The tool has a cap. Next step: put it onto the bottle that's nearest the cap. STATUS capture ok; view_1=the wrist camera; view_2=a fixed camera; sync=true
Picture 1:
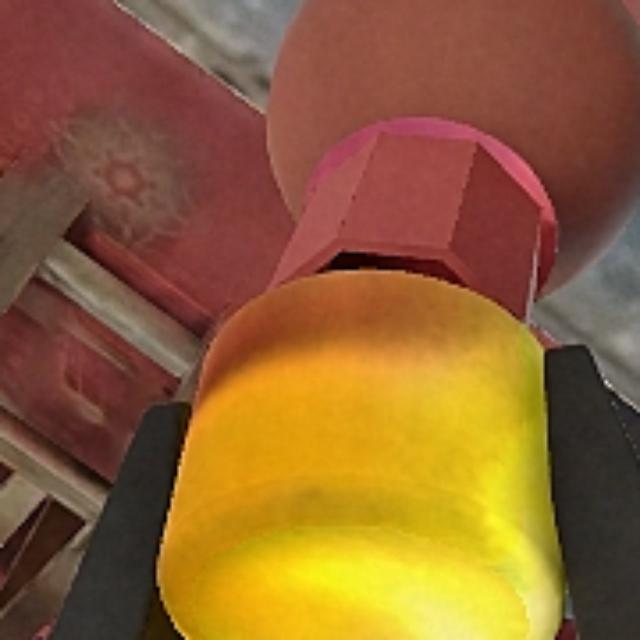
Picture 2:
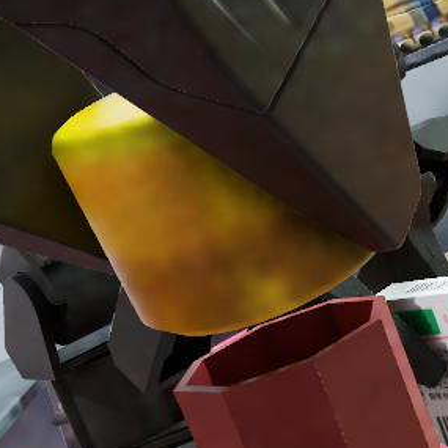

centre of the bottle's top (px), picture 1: [392, 352]
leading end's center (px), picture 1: [380, 388]
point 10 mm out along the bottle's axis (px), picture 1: [373, 414]
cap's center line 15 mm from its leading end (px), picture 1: [369, 513]
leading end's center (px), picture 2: [275, 268]
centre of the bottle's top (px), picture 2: [283, 340]
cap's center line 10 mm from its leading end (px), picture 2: [244, 200]
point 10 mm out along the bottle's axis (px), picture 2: [255, 269]
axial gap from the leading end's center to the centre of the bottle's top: 9.0 mm
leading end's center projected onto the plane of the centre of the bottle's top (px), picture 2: [300, 332]
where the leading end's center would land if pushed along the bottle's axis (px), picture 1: [397, 333]

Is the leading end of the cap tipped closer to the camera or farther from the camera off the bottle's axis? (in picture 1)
closer

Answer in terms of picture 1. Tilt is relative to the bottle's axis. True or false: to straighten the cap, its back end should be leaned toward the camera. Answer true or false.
true

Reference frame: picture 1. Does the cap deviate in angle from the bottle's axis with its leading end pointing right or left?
left

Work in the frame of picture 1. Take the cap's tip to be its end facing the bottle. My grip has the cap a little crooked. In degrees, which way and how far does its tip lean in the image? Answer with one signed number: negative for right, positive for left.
9°

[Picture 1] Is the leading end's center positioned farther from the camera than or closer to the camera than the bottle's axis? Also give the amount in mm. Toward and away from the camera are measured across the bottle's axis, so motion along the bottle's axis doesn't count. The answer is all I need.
2.6 mm closer

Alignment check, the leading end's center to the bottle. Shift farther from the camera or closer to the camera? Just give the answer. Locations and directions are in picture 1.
farther

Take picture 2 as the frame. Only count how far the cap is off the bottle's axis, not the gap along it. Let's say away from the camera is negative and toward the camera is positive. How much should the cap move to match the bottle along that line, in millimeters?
+0.8 mm

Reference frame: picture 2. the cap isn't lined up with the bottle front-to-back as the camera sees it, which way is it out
back, away from the camera
